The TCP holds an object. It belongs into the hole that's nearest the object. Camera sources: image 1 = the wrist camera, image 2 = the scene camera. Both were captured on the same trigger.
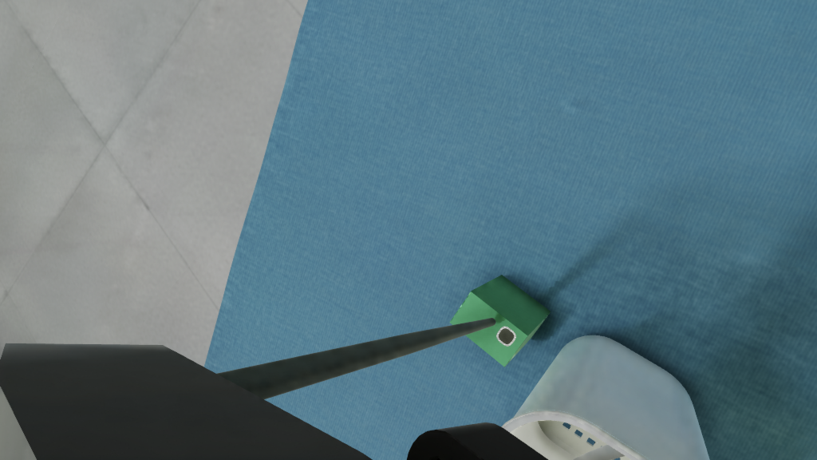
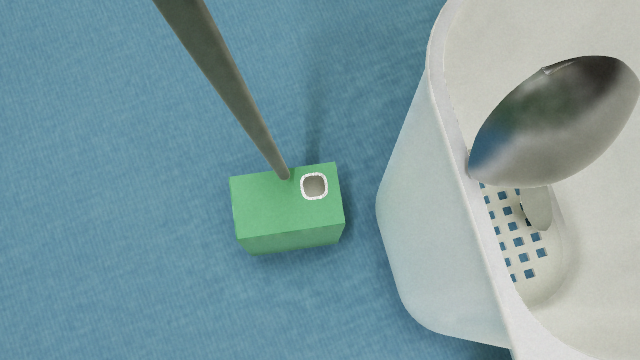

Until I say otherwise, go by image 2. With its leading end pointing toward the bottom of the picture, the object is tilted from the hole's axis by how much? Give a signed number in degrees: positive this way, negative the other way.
3
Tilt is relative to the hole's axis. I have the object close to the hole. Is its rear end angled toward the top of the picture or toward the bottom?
Top
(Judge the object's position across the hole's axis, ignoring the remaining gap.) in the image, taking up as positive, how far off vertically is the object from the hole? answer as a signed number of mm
+2.0 mm
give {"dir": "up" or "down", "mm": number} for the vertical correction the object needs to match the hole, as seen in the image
{"dir": "down", "mm": 2.0}
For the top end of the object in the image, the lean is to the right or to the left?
left
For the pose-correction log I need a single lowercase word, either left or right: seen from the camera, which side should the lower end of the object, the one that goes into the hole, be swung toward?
left
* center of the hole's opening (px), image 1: [506, 336]
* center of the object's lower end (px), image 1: [492, 321]
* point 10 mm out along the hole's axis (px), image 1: [499, 342]
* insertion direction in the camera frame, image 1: [0.42, -0.07, 0.90]
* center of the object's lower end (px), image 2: [284, 175]
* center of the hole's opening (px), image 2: [314, 186]
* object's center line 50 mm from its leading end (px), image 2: [245, 109]
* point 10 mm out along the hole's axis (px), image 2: [314, 178]
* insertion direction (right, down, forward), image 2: [-0.02, 0.21, 0.98]
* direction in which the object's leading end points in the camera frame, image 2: [0.11, 0.26, 0.96]
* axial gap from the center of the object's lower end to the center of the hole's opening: 4.8 mm
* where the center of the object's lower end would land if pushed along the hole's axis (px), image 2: [285, 179]
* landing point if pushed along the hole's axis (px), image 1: [495, 319]
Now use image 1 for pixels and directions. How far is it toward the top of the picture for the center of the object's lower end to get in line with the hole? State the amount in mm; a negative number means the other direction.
-7.1
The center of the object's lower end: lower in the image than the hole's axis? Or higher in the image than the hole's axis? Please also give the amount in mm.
higher, 7.1 mm
